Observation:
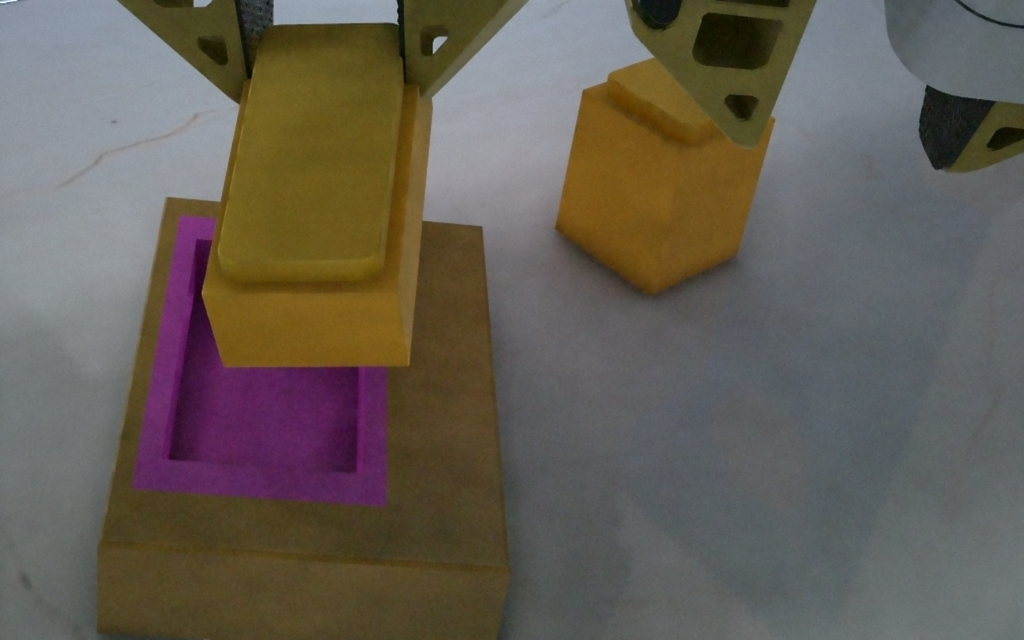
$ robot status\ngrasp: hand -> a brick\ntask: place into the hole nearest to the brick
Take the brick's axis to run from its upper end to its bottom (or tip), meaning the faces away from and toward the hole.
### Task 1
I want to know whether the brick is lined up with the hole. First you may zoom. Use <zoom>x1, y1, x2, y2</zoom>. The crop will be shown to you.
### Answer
<zoom>70, 40, 620, 590</zoom>
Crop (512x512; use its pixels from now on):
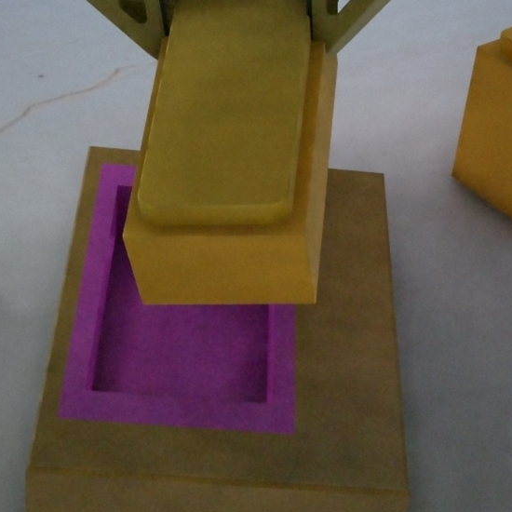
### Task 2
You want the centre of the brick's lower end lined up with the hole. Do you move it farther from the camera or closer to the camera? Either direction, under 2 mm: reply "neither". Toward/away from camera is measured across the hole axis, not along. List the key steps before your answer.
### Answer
Bottom at [246, 176], hole at [189, 286]
Gap along the axis ≈ 26.3 mm
Pushed straight in, it lands at [235, 281]
Its miss has a component of 8.4 px farther from the camera
Scale that way ≈ 3.03 px/mm
Offset = 8.4 / 3.03 = 2.8 mm
=> closer
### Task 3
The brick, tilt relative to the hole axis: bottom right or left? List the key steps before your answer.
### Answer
Bottom at [246, 176]
20 mm back along its center line: [232, 102]
If it were straight, that would be at [256, 88]
The difference has a component of 22.6 px left
At about 5.41 px/mm, that's 22.6 / 5.41 = 4.2 mm
Its upper end leans asin(4.2 / 20) = 12° that way, so its bottom points right
=> right
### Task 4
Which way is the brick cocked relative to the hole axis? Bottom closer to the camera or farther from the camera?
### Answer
farther
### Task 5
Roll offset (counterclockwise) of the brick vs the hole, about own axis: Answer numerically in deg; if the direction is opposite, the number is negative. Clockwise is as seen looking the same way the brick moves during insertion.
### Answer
-5
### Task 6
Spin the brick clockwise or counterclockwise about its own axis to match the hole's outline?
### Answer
counterclockwise
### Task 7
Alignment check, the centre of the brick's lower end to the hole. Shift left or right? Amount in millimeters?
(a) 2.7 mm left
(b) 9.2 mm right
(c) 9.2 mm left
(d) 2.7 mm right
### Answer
c
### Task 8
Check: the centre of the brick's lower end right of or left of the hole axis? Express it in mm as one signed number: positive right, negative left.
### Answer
+9.2
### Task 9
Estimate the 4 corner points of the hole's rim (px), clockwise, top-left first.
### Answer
[117, 185], [276, 199], [272, 403], [84, 390]
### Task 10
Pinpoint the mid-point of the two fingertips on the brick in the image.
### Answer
[253, 72]
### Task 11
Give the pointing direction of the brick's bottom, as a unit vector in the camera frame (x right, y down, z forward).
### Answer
[0.05, 0.64, 0.77]
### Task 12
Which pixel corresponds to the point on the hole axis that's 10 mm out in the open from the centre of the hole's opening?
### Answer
[192, 246]
